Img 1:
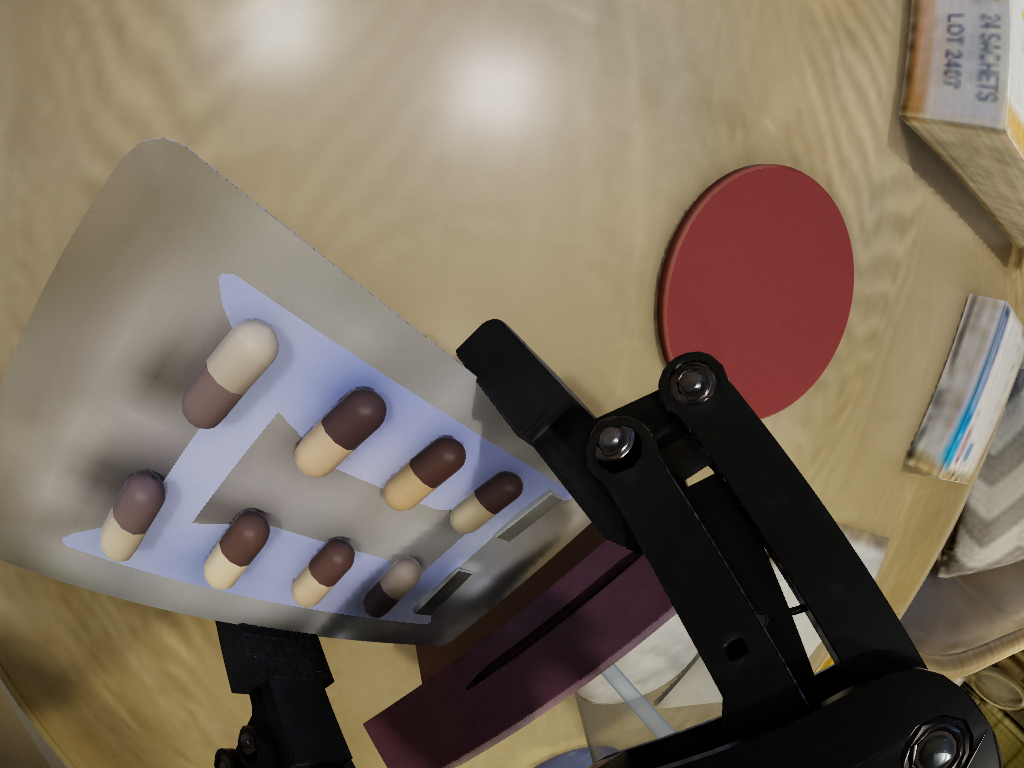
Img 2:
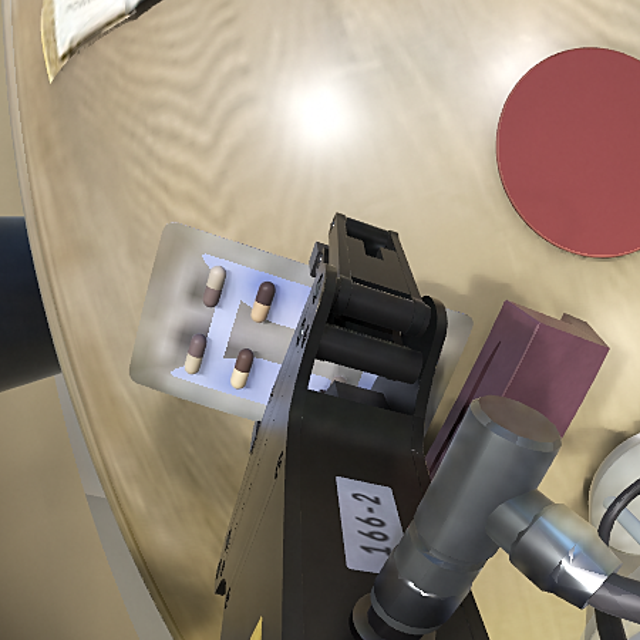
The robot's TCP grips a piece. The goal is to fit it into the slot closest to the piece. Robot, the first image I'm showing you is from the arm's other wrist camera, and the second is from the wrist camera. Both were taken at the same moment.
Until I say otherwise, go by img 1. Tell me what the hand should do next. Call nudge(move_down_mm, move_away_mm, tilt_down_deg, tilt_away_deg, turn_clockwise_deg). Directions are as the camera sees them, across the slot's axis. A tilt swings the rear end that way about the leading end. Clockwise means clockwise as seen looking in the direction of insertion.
nudge(10.5, -5.5, 3, -7, 0)
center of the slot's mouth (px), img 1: (555, 619)
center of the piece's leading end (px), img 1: (532, 574)
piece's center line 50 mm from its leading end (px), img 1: (381, 534)
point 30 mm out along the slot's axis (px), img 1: (500, 622)
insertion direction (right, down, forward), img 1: [0.41, 0.39, 0.82]
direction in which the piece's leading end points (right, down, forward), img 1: [0.51, 0.42, 0.75]
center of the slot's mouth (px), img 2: (460, 416)
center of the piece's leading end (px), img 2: (444, 392)
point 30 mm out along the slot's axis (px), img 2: (383, 397)
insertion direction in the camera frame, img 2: [0.91, 0.34, 0.23]
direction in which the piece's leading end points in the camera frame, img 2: [0.94, 0.31, 0.12]
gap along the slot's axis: 2.9 mm
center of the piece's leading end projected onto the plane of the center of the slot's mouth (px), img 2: (451, 394)
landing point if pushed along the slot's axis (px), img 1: (536, 575)
